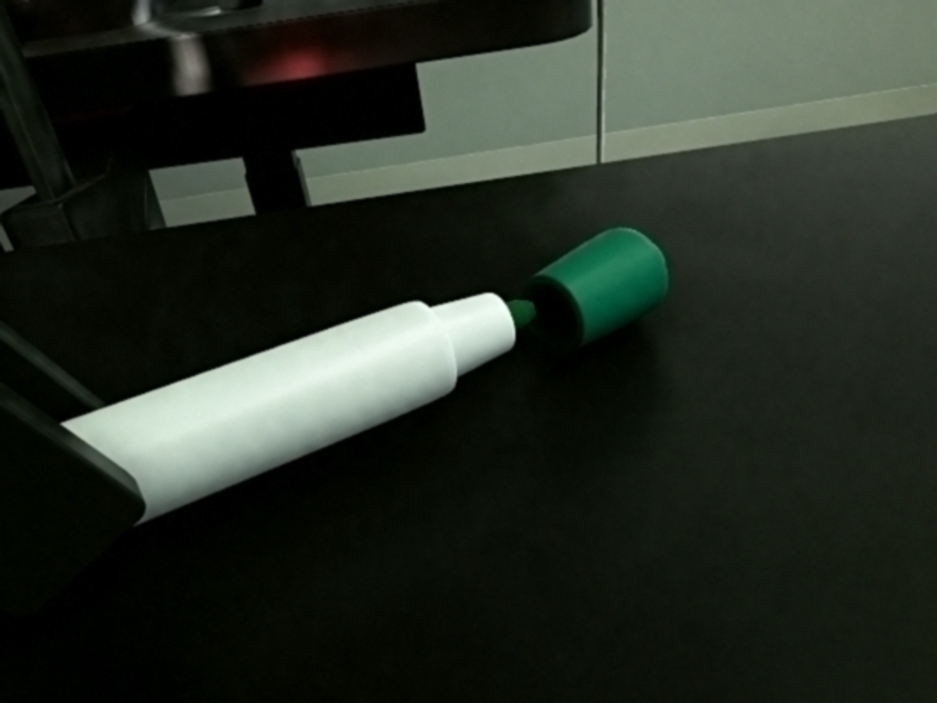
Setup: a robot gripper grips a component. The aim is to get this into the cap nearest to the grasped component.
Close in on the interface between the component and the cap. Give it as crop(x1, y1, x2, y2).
crop(300, 60, 670, 430)
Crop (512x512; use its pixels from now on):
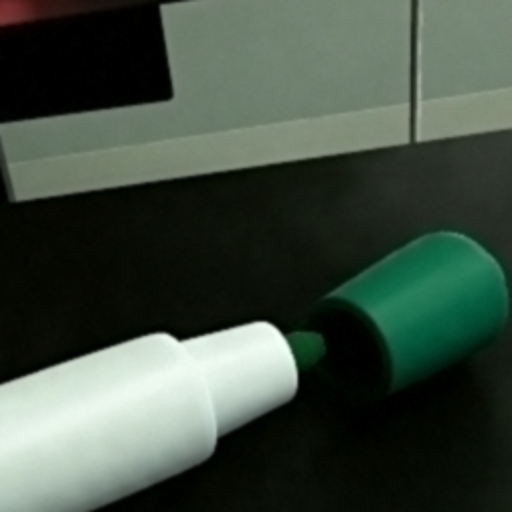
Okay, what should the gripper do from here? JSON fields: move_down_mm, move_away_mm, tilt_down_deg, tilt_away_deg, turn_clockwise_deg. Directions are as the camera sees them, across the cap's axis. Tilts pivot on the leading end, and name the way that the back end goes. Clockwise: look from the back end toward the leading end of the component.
{"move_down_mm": 2.7, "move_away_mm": -0.7, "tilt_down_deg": 7, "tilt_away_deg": -6, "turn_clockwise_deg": 0}
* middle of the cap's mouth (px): [346, 352]
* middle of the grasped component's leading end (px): [320, 343]
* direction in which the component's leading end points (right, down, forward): [0.86, -0.34, 0.39]
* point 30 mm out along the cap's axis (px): [169, 452]
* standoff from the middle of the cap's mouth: 3 mm
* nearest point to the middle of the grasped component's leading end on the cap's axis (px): [332, 360]
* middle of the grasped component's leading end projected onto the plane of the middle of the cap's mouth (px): [333, 336]
